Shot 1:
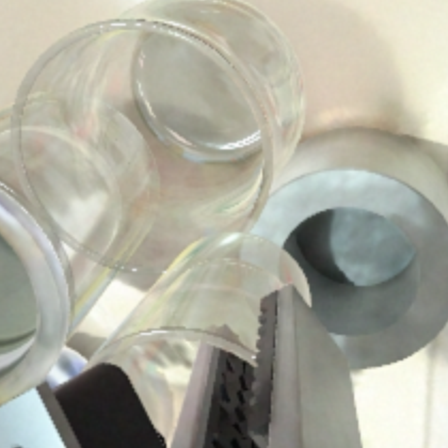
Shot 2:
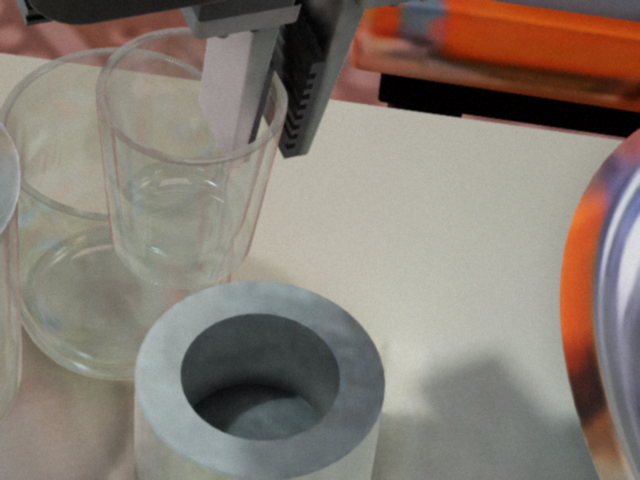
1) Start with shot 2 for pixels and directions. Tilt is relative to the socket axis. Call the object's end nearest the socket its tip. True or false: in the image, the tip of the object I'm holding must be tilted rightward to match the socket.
True

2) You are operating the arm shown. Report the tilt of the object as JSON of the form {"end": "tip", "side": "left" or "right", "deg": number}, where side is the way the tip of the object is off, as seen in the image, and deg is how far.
{"end": "tip", "side": "left", "deg": 1.7}

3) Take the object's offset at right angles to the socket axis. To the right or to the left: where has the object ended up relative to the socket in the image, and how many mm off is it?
To the left, 24.2 mm

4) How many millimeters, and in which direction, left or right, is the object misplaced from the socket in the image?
24.2 mm, left

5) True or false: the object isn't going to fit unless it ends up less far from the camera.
True

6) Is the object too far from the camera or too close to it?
Too far from the camera, by 15.6 mm.
